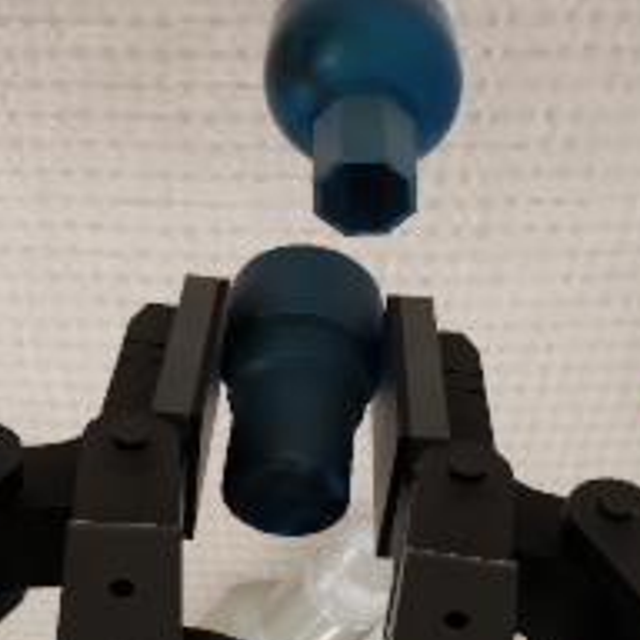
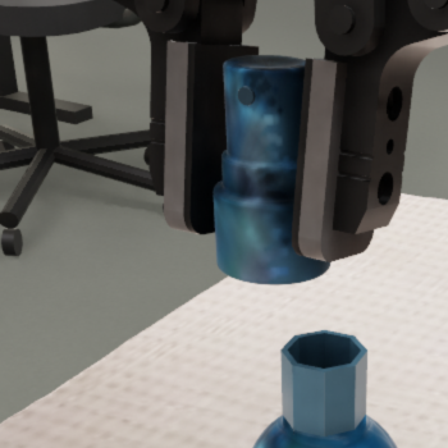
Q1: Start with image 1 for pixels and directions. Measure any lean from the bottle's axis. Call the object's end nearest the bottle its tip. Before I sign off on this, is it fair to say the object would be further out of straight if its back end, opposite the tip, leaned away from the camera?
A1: No
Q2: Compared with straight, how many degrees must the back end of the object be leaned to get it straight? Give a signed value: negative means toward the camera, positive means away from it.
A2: +3°
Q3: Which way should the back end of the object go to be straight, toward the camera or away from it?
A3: Away from the camera, by 3°.
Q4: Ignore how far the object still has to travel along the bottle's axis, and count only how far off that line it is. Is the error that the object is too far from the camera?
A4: Yes
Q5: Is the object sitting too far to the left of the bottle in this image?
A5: Yes
